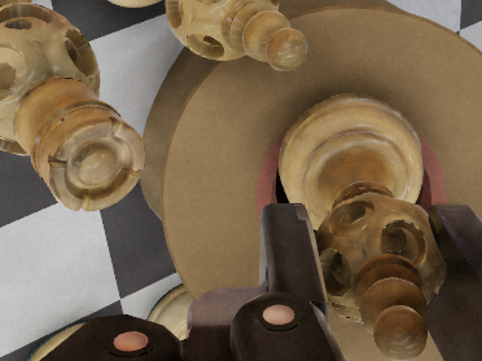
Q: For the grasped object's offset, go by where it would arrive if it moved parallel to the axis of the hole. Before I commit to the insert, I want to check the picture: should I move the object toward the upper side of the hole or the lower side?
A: Move it toward the lower side in the picture.
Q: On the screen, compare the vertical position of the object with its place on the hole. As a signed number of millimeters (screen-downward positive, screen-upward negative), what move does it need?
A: +8.9 mm
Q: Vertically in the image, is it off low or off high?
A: High
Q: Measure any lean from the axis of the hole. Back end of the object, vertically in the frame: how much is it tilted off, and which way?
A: 14°, down
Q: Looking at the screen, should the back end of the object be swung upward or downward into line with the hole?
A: upward
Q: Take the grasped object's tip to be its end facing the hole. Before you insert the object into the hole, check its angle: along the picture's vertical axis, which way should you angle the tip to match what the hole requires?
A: Down
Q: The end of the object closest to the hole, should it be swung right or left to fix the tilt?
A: It should be swung right.
